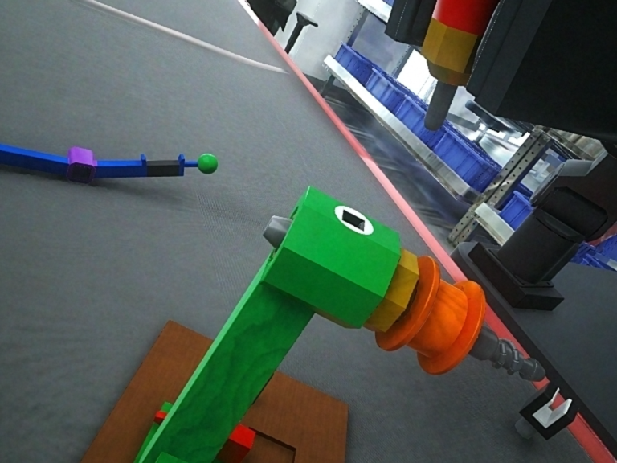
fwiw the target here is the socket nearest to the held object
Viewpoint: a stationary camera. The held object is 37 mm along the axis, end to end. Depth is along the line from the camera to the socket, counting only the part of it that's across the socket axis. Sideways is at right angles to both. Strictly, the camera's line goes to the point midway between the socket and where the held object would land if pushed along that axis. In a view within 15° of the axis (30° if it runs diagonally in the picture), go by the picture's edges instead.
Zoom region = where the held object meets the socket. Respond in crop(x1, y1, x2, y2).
crop(190, 0, 570, 380)
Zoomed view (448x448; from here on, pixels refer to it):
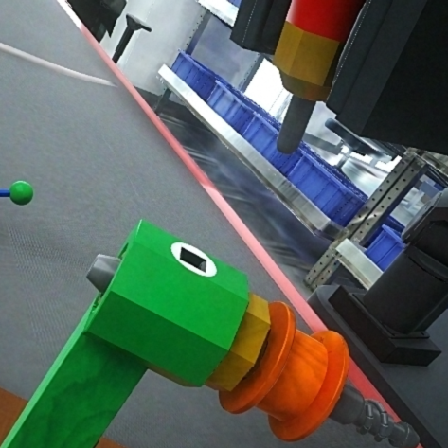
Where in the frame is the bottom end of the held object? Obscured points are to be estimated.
[284, 151]
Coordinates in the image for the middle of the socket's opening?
[193, 259]
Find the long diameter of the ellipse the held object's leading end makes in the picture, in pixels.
22 px
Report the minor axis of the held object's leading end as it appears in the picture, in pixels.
8 px
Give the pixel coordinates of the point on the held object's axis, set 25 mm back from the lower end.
[330, 30]
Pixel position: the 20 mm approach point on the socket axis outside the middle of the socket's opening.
[237, 193]
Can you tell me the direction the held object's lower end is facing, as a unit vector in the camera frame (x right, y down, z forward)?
[-0.18, 0.78, 0.61]
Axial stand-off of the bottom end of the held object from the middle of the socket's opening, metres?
0.0337 m
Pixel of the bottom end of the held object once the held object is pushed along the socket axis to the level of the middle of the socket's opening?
[204, 269]
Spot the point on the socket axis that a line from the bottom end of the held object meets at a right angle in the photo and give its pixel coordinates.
[270, 141]
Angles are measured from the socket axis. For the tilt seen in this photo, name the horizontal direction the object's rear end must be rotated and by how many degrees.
Right, 13°
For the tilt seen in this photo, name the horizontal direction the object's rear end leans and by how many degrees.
Left, 13°
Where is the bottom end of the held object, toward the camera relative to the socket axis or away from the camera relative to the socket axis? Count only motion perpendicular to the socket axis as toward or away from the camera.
Toward
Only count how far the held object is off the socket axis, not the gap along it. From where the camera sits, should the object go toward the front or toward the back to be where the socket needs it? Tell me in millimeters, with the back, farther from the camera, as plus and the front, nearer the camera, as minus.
+1.4 mm
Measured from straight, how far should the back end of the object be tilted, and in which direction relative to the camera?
11°, away from the camera
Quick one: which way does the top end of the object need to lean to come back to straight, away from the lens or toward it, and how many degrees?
Away from the lens, 11°
